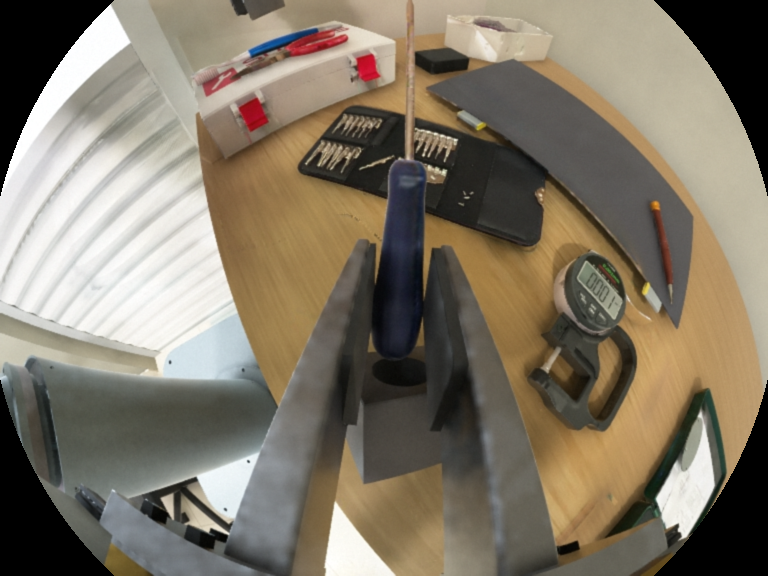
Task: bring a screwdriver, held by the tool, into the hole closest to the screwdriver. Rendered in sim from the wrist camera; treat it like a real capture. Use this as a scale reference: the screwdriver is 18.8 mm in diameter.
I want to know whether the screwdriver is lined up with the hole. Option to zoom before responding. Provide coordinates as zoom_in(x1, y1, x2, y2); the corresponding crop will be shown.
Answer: zoom_in(210, 120, 520, 430)
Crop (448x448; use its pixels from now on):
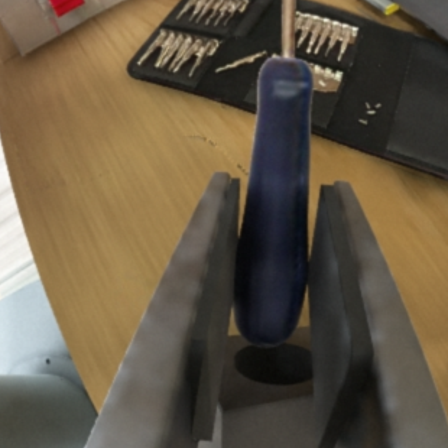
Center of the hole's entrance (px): (277, 361)
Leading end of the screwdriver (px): (264, 339)
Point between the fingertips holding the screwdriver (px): (277, 230)
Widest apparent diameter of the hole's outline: 89 px
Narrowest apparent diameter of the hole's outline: 42 px
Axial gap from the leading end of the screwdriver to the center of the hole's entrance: 0.3 cm
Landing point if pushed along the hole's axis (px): (264, 349)
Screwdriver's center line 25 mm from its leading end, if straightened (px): (269, 248)

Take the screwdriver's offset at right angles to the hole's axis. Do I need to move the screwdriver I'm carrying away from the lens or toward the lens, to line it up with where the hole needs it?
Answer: I need to move it toward the lens.

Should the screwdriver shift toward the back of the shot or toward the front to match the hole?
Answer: Toward the front

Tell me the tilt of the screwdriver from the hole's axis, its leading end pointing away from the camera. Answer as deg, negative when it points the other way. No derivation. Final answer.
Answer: 4

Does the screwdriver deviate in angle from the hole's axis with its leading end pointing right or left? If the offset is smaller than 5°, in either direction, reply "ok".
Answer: ok

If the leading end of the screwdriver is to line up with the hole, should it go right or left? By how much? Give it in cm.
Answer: 0.4 cm right

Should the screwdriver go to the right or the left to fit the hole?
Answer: It should go to the right.
